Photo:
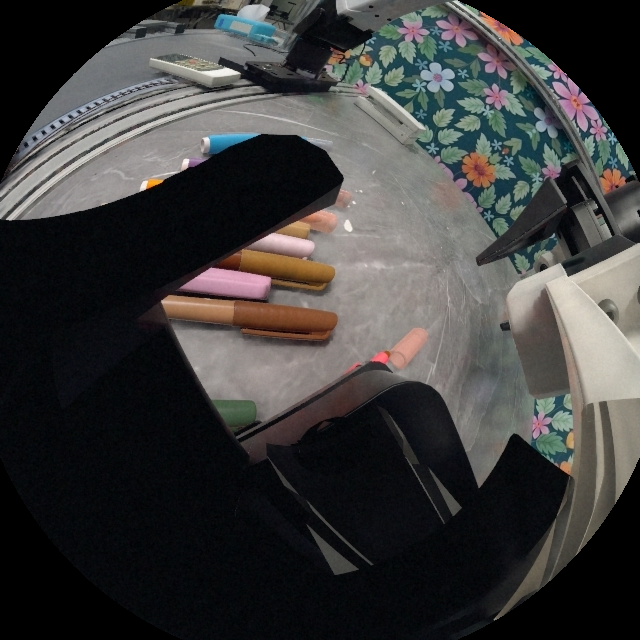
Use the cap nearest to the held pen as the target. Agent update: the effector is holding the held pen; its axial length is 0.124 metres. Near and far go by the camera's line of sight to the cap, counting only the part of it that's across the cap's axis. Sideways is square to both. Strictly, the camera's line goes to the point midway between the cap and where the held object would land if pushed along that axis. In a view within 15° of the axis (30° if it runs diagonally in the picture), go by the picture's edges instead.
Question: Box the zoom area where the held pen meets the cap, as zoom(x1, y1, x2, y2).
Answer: zoom(370, 310, 470, 410)
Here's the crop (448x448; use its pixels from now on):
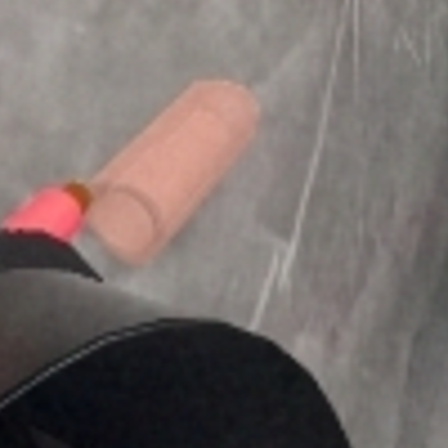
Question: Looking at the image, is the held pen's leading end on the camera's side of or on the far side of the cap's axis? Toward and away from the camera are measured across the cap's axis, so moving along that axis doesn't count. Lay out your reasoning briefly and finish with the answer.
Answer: Leading end at (87, 188), cap at (122, 221)
Gap along the axis ≈ 9.1 mm
Pushed straight in, it lands at (120, 156)
Its miss has a component of 43.8 px towards the camera
Scale that way ≈ 4.63 px/mm
Offset = 43.8 / 4.63 = 9.5 mm
Answer: Camera's side
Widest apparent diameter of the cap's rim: 68 px
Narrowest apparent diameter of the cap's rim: 47 px
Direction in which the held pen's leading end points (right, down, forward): [0.68, -0.39, 0.62]
